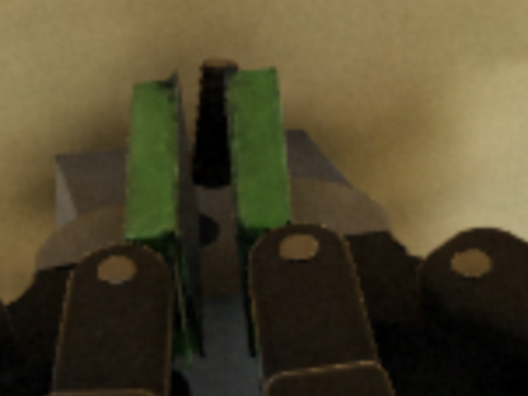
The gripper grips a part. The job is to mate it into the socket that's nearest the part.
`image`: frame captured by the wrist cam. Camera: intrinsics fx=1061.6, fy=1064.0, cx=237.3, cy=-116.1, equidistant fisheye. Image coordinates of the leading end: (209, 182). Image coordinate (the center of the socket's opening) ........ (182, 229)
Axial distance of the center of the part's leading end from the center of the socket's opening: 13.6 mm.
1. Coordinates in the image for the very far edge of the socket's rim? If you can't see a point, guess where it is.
(183, 209)
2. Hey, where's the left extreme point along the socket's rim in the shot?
(143, 227)
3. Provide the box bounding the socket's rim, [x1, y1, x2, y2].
[144, 209, 219, 250]
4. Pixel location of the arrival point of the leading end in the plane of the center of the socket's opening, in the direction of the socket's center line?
(206, 254)
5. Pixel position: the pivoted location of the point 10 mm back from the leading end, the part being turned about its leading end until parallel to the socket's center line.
(212, 125)
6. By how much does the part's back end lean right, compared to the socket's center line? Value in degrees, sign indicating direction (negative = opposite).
+2.1
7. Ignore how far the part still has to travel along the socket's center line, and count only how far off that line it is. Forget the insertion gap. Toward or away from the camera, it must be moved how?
Away from the camera
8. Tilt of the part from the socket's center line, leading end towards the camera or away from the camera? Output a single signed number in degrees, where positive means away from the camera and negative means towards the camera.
-7.2
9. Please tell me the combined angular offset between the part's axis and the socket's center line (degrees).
7.5
